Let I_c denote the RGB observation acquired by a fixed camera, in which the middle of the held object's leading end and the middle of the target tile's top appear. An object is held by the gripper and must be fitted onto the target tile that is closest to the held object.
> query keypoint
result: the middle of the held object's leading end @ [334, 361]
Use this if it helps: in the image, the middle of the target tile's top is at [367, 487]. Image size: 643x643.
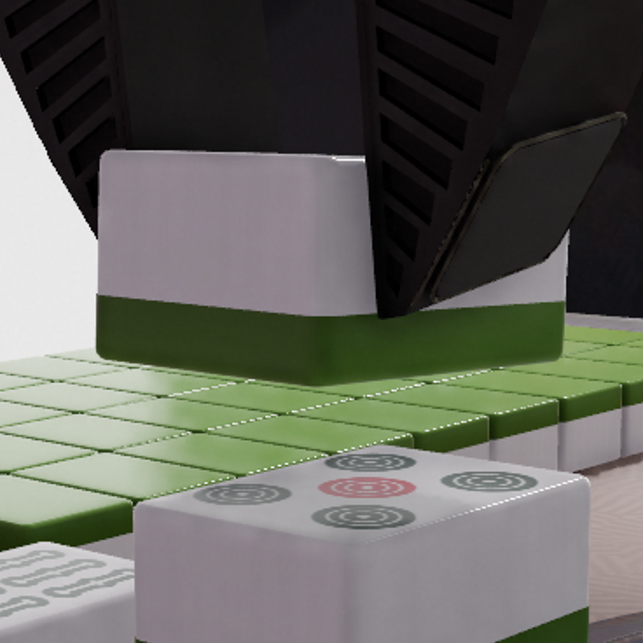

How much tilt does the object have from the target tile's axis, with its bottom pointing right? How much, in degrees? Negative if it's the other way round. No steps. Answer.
-2
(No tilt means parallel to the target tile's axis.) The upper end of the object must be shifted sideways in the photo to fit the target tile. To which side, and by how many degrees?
Left, 2°
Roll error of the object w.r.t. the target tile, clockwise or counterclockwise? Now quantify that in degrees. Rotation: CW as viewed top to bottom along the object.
0°
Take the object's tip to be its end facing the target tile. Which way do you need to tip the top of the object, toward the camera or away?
toward
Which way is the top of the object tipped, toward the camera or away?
away
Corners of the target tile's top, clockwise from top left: [123, 501], [378, 440], [599, 473], [351, 547]
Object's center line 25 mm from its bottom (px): [342, 155]
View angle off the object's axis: 84°
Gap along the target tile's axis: 16.0 mm
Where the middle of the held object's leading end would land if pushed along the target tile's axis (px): [335, 489]
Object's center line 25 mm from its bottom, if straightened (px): [333, 156]
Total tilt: 4°
